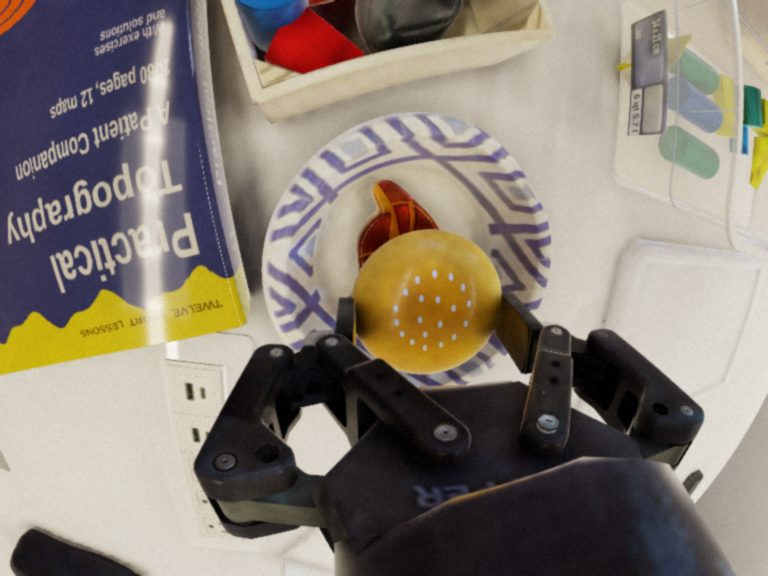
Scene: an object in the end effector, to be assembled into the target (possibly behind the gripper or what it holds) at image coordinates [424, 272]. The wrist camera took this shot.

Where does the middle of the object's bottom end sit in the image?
(427, 304)
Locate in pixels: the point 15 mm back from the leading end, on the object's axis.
(433, 317)
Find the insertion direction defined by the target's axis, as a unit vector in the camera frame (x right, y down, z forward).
[-0.20, -0.33, 0.92]
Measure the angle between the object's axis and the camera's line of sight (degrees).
24°
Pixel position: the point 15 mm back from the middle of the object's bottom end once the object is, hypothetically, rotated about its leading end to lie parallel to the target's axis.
(438, 317)
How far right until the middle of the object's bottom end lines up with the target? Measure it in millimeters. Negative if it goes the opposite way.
+1
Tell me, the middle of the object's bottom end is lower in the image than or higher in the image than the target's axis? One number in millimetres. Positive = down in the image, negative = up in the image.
+13
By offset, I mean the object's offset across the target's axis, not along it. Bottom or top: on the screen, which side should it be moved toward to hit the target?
top
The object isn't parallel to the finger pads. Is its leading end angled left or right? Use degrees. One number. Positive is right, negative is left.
-1
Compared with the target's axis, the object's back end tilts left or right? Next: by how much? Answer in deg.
left, 7°
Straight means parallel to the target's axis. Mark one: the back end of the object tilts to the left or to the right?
left
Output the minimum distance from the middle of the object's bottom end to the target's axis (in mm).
13 mm
